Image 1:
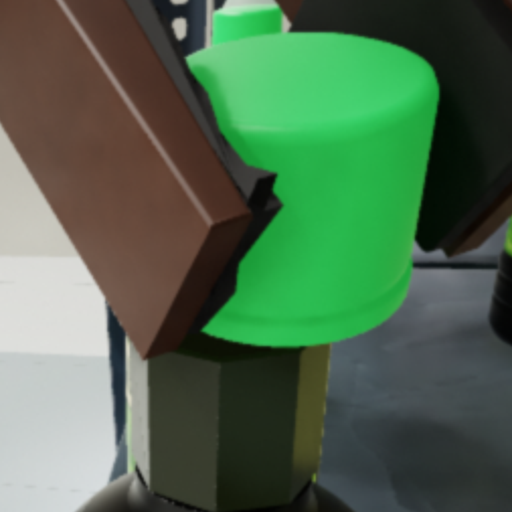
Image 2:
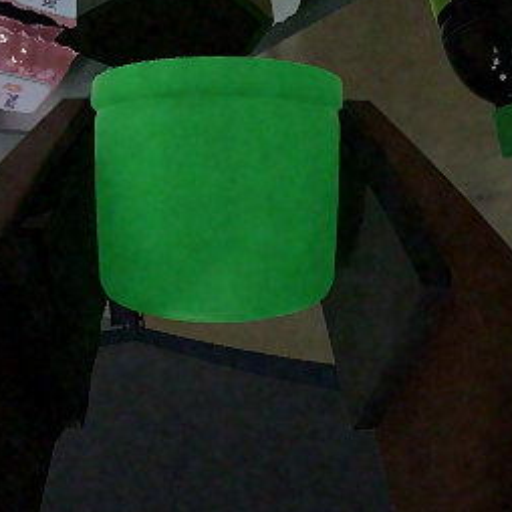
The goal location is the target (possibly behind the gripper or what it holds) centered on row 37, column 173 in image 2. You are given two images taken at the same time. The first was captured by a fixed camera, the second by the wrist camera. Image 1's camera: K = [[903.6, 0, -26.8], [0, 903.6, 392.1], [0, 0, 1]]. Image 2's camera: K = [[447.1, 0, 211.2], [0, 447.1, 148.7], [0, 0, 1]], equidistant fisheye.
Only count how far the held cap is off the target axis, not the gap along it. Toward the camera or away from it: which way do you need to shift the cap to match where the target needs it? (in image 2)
Toward
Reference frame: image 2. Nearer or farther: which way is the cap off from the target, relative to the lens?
Farther
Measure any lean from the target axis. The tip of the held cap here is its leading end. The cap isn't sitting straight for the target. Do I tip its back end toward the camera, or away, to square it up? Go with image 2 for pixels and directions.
Toward
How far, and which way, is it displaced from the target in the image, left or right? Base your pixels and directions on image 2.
4.8 mm right
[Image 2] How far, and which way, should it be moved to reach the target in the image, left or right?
4.8 mm left
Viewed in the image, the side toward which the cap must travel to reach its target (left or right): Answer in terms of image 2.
Left
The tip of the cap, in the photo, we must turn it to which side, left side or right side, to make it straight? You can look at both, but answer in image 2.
left
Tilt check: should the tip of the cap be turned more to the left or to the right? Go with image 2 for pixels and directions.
left
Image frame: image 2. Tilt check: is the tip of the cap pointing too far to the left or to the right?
right
